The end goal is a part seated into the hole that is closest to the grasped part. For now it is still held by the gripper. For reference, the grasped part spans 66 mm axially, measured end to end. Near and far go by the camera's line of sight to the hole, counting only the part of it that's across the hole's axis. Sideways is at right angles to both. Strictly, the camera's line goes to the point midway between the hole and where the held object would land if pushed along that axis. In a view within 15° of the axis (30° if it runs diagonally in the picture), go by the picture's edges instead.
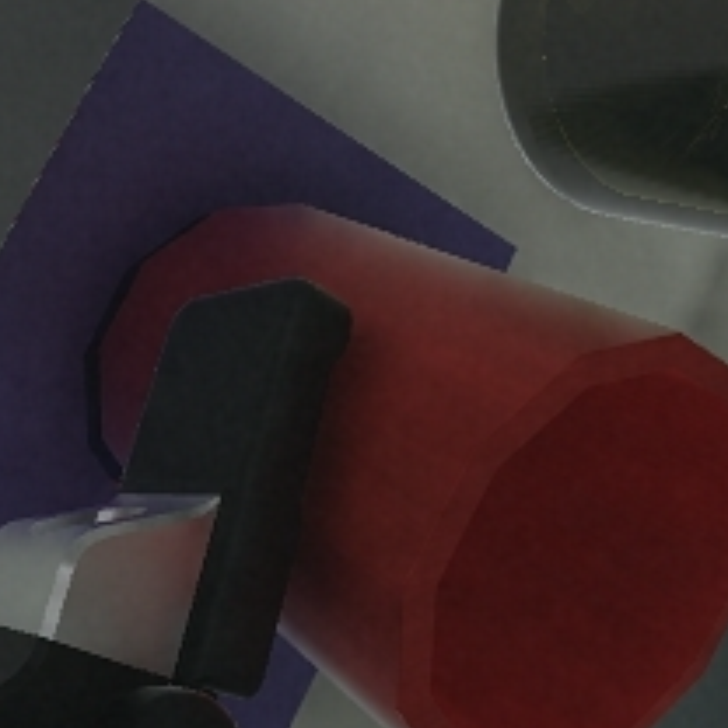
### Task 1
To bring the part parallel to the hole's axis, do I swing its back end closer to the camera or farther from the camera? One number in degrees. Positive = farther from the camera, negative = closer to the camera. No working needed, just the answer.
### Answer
1
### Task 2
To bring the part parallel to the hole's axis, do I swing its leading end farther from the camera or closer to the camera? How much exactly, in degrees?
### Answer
1 degree closer
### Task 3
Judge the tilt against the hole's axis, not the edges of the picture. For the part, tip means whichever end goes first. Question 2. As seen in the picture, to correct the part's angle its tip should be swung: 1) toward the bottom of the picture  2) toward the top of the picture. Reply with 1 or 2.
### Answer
1
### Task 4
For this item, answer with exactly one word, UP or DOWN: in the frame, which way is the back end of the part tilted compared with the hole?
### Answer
DOWN
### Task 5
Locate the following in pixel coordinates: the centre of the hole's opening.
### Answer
(241, 377)
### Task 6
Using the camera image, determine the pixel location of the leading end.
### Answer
(257, 371)
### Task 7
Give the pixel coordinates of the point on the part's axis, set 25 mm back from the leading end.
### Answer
(359, 433)
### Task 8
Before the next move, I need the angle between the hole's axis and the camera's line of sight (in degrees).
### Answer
33
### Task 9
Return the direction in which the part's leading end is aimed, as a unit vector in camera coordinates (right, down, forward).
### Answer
[-0.57, -0.14, 0.81]
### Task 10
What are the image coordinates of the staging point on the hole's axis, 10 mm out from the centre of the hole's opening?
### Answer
(279, 397)
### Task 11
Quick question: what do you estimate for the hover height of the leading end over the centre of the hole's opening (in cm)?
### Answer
0.37
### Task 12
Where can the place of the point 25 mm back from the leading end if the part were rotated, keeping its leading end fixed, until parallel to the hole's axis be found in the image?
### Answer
(367, 425)
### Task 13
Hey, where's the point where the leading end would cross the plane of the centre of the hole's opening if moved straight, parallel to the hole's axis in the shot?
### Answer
(244, 364)
